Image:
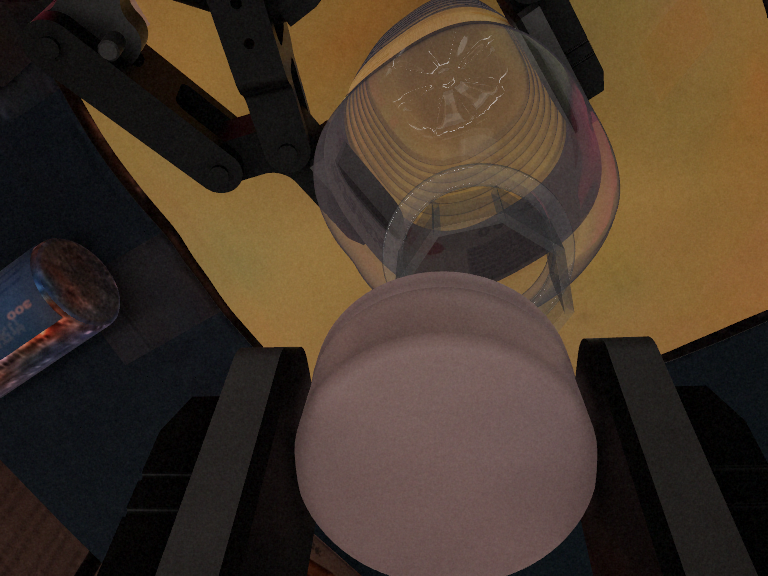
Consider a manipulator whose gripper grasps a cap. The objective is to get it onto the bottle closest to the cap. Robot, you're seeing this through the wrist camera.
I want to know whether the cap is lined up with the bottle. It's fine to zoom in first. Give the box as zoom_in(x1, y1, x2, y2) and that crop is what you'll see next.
zoom_in(200, 120, 630, 550)
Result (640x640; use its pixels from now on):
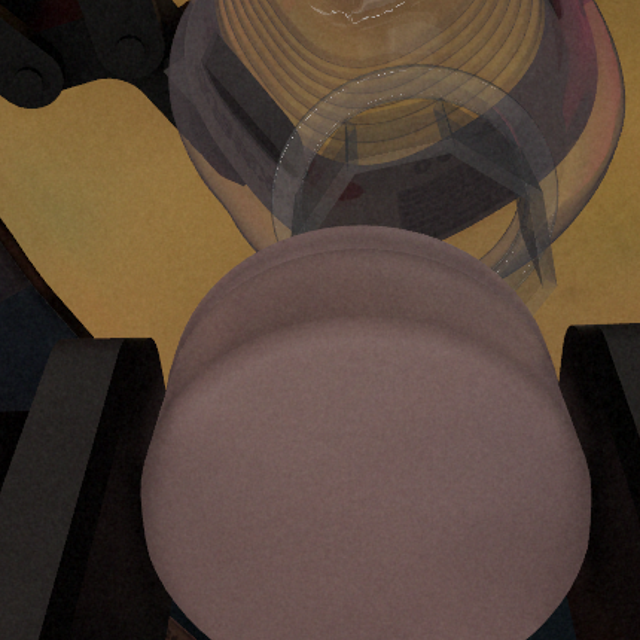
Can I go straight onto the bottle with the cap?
Not yet. Move the cap 6.9 mm right and 3.0 mm towards the camera. Then slide it straight on.
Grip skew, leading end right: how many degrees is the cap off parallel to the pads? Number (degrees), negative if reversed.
0
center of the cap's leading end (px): (359, 400)
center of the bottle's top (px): (424, 265)
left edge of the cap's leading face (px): (173, 414)
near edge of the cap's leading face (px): (340, 225)
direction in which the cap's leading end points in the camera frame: [0.06, -0.39, 0.92]
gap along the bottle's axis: 18.5 mm
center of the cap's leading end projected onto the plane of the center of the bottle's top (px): (357, 298)
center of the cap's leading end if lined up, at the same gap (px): (440, 363)
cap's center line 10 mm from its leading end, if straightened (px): (361, 473)
